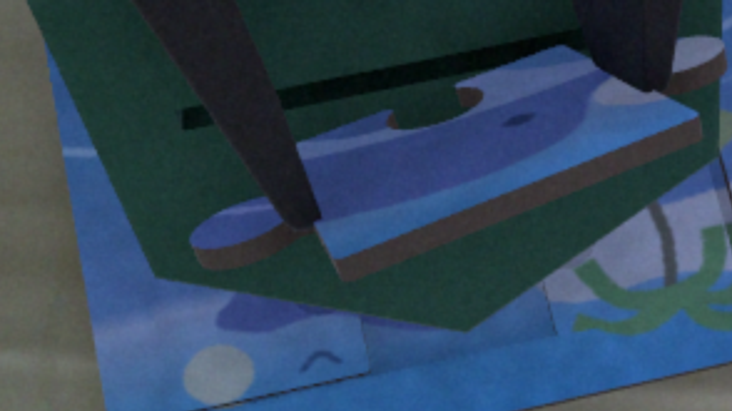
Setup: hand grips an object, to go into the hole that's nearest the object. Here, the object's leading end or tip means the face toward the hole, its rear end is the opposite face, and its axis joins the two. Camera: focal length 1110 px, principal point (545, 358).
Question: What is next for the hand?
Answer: Tilt the object's rear end 11 degrees left and 16 degrees away from the camera, pivoting on its leading end. Roll it 5 degrees clockwise, as seen from its rear end. Move the object 3.3 mm away from the camera. Then guide it straight in.
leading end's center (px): (424, 106)
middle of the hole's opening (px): (414, 72)
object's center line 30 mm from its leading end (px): (497, 170)
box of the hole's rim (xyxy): [174, 15, 642, 131]
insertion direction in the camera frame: [-0.22, -0.69, 0.69]
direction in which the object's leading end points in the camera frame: [-0.35, -0.42, 0.84]
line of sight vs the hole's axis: 31 degrees
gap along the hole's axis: 13.9 mm
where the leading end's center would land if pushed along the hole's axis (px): (410, 51)
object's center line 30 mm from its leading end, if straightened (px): (464, 251)
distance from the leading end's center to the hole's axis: 3.3 mm
